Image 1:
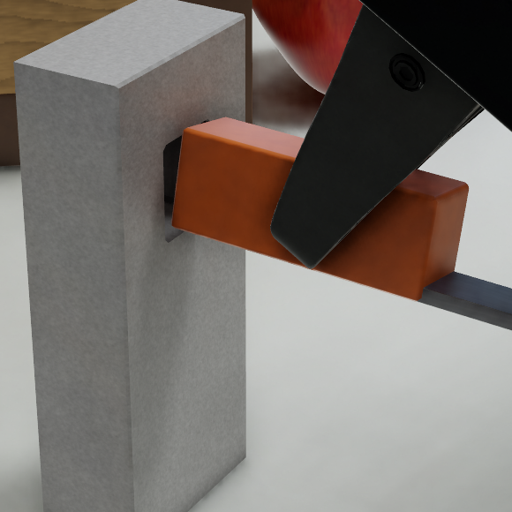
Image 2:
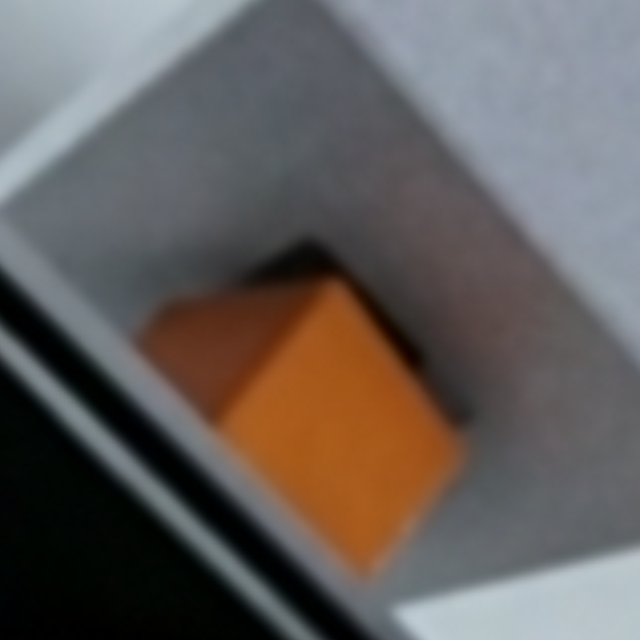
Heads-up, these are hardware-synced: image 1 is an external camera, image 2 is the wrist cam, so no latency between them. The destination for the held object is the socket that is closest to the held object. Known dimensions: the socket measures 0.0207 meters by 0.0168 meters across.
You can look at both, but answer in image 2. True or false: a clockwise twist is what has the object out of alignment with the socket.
True

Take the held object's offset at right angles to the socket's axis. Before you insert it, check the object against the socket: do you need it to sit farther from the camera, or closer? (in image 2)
Farther

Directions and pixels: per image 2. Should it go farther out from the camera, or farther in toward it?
Farther out from the camera, 3 mm.

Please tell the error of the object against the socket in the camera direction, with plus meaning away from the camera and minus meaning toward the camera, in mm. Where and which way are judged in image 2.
-3 mm

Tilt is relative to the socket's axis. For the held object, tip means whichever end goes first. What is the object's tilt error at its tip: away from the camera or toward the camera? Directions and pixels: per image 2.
The tip is off by 2° toward the camera.

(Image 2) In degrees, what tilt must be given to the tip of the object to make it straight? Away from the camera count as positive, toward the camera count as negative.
+2°

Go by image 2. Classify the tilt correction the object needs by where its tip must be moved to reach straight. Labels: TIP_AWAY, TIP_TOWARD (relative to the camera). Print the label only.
TIP_AWAY
